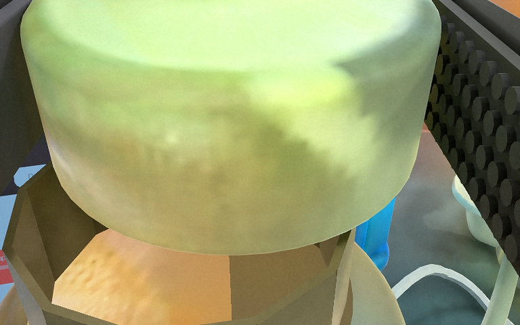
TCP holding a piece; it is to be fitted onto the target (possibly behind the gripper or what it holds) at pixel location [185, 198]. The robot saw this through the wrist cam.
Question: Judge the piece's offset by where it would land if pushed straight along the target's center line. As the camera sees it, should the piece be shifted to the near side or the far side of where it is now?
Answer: the near side

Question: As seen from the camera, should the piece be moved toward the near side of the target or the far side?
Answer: near

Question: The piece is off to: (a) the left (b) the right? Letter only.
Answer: b

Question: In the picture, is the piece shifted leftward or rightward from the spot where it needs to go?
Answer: It's shifted rightward.

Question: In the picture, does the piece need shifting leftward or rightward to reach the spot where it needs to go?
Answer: It needs shifting leftward.
